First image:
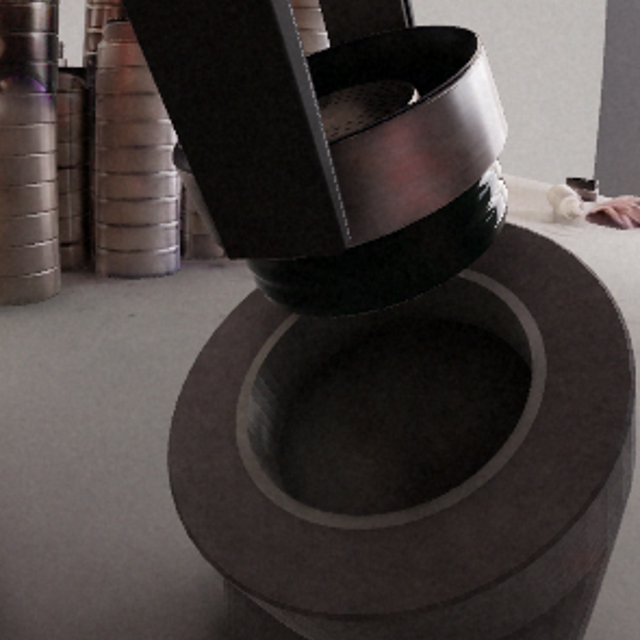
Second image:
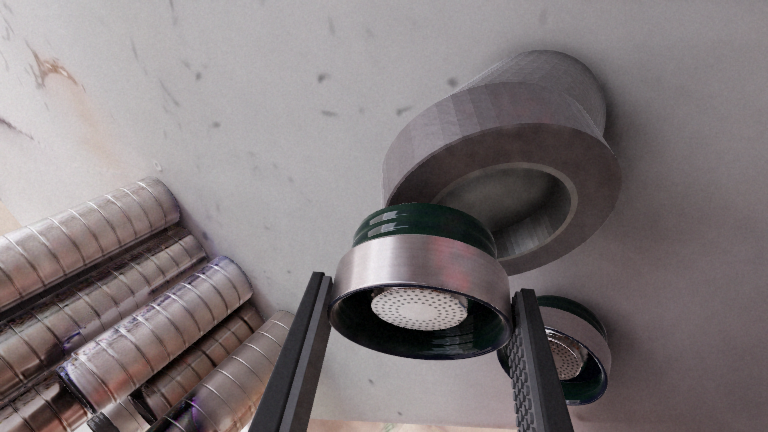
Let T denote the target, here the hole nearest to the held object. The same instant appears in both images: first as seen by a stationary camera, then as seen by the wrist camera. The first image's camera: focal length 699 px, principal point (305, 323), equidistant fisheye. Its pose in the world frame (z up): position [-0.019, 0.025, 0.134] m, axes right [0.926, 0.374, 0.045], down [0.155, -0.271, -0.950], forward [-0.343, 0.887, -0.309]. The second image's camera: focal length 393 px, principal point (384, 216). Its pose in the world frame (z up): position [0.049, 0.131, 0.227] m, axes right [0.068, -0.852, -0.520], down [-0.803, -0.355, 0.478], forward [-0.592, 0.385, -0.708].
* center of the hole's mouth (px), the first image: (382, 379)
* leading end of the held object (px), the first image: (380, 234)
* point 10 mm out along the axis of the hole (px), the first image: (367, 349)
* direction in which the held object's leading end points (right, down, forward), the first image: [0.37, 0.76, 0.54]
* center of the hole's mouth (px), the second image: (497, 219)
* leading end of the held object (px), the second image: (423, 246)
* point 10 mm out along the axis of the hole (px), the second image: (503, 237)
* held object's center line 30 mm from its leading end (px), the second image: (418, 311)
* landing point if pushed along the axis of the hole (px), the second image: (420, 229)
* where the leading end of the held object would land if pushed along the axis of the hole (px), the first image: (392, 264)
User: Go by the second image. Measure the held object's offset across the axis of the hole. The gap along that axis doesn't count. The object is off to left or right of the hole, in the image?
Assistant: Left
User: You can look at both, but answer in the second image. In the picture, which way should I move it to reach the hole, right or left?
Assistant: right
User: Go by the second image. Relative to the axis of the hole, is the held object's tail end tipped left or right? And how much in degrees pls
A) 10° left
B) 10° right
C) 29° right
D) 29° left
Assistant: A
